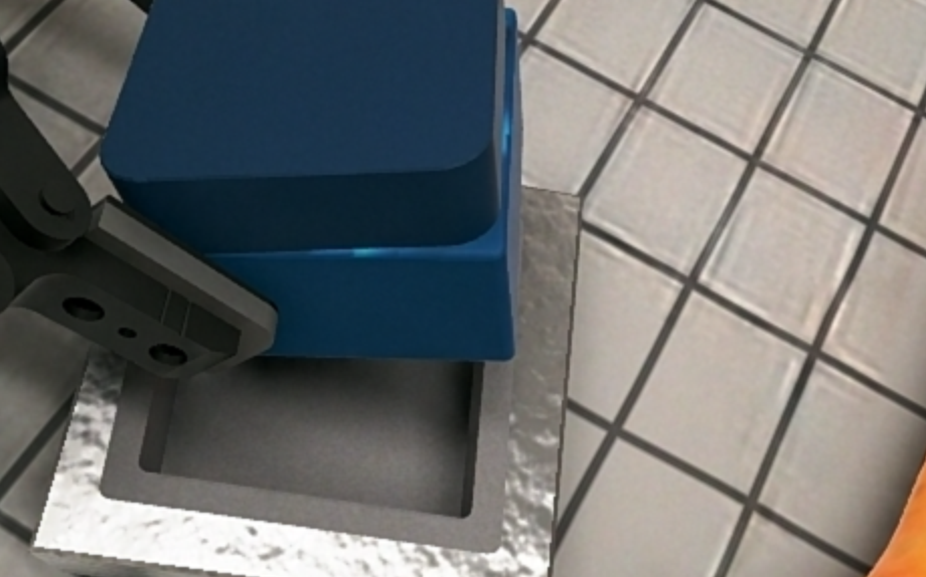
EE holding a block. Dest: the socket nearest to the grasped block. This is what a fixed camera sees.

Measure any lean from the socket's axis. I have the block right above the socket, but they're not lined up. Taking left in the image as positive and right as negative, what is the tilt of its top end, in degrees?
12°
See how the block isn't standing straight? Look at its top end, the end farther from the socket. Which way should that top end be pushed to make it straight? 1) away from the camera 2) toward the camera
2
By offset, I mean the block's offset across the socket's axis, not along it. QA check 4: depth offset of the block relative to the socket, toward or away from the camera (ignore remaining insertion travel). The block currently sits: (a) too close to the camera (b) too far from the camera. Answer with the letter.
b
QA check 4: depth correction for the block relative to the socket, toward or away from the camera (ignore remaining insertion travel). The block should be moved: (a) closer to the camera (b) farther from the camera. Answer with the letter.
a
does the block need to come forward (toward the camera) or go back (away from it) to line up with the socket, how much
forward, 19 mm
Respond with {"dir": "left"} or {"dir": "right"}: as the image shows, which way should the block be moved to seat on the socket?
{"dir": "left"}
